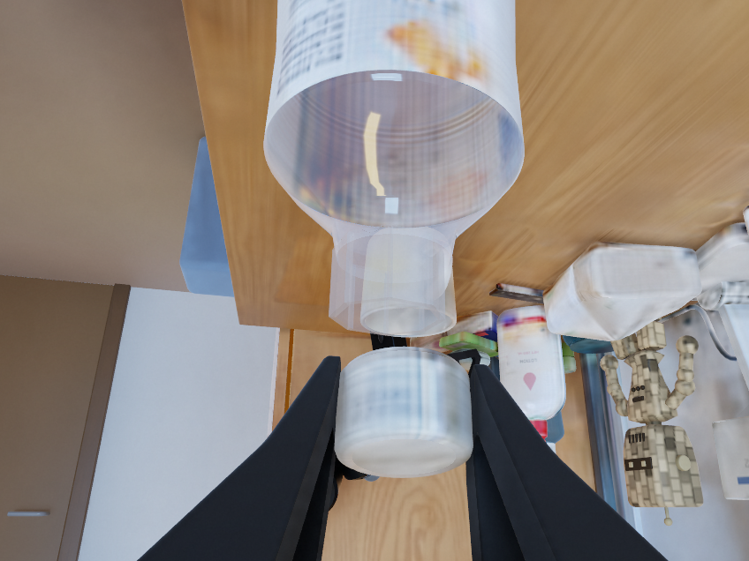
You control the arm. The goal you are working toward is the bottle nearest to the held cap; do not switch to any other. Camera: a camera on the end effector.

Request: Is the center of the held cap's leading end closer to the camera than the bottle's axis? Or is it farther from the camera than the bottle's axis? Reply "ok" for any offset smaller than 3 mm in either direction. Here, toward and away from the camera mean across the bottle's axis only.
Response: farther
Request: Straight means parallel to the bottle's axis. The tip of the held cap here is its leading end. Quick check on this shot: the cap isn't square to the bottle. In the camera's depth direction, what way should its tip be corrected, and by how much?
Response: Toward the camera, 15°
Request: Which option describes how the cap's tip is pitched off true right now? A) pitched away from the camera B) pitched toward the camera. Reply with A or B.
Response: A
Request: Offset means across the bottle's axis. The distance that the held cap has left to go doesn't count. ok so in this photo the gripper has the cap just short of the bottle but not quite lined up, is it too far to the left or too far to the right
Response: too far to the right
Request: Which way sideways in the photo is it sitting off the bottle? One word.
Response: right
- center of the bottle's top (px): [387, 318]
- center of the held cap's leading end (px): [403, 375]
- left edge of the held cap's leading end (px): [343, 375]
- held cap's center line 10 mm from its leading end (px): [403, 416]
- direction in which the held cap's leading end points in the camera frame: [-0.02, -0.82, 0.57]
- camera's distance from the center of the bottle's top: 11.2 cm
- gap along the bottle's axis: 9 mm
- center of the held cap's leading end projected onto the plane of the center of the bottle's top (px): [403, 337]
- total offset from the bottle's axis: 14 mm
